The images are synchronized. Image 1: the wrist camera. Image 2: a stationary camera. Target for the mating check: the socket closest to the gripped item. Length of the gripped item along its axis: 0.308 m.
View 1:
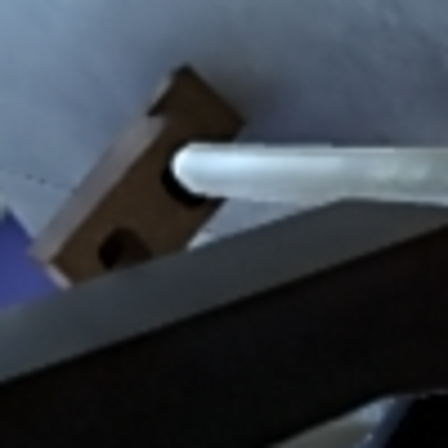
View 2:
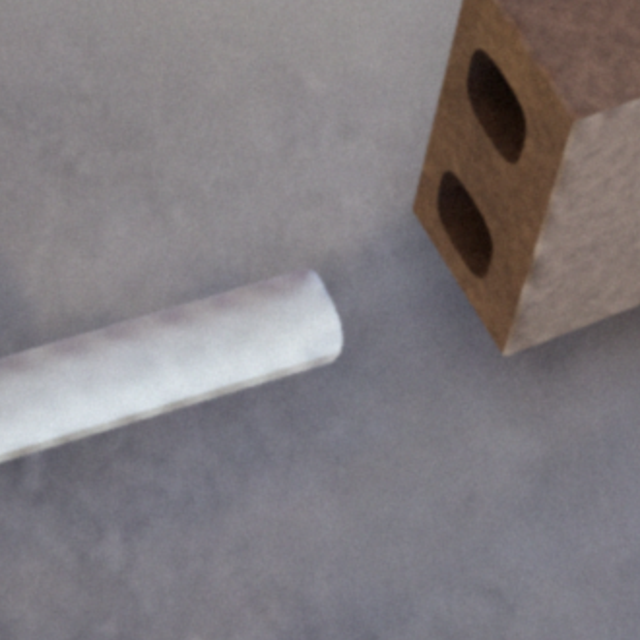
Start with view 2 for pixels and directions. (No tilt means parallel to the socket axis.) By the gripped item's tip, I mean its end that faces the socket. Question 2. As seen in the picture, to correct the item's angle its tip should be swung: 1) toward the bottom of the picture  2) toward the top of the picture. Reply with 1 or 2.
2

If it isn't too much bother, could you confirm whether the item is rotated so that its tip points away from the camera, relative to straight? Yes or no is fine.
No

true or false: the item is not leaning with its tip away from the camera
true

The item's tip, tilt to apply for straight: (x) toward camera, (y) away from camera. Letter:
y

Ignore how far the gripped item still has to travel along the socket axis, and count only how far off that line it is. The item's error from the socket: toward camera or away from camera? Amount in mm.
Toward camera, 4.0 mm.

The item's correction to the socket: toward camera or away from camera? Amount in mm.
Away from camera, 4.0 mm.

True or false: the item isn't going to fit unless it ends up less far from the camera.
False

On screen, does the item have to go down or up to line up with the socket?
Up

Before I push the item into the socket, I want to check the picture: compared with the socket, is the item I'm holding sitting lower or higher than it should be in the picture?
lower

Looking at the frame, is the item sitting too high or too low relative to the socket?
Too low
